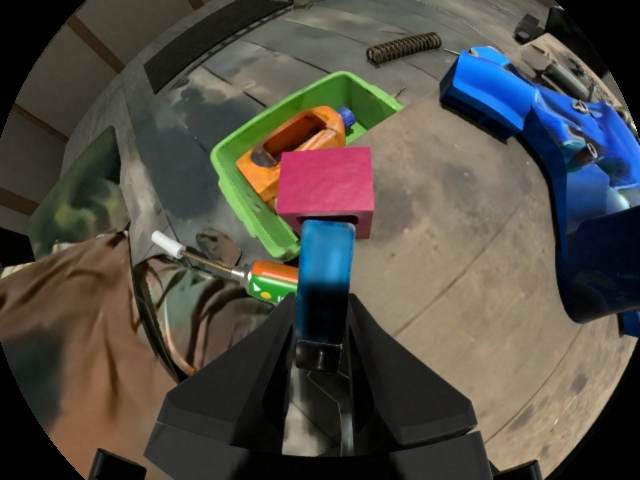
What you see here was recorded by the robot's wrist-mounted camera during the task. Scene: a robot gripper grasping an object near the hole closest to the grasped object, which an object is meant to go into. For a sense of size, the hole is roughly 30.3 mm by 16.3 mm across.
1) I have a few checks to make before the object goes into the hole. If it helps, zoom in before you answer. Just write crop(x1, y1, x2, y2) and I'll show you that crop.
crop(190, 160, 460, 430)
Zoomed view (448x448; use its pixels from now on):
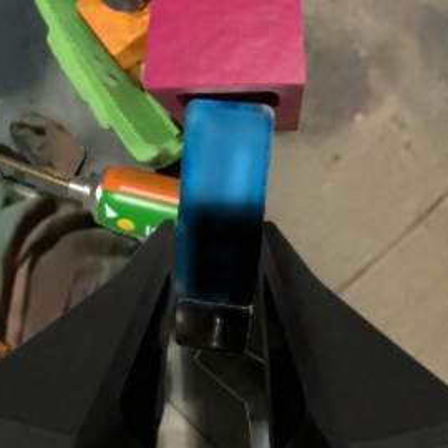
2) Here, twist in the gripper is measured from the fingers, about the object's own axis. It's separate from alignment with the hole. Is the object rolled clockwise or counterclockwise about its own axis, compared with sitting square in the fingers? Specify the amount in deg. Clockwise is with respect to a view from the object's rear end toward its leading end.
8 deg counterclockwise
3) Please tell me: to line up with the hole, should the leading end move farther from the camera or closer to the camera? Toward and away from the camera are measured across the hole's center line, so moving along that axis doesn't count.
Farther
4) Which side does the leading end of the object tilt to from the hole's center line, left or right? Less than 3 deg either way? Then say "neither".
Right
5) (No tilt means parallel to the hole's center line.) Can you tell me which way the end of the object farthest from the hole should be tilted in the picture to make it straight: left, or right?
Right
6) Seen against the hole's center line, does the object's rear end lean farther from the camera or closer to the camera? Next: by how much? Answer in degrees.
13 deg farther
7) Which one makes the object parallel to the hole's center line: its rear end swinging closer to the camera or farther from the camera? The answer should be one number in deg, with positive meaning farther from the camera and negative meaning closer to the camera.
-13
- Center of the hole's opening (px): (228, 100)
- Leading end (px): (231, 102)
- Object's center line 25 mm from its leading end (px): (224, 188)
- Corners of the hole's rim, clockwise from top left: (172, 93), (279, 91), (280, 107), (185, 109)
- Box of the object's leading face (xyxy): [186, 97, 274, 107]
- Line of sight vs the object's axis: 86 deg
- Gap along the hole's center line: 2 mm
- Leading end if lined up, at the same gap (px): (228, 106)
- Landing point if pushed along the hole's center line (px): (231, 97)
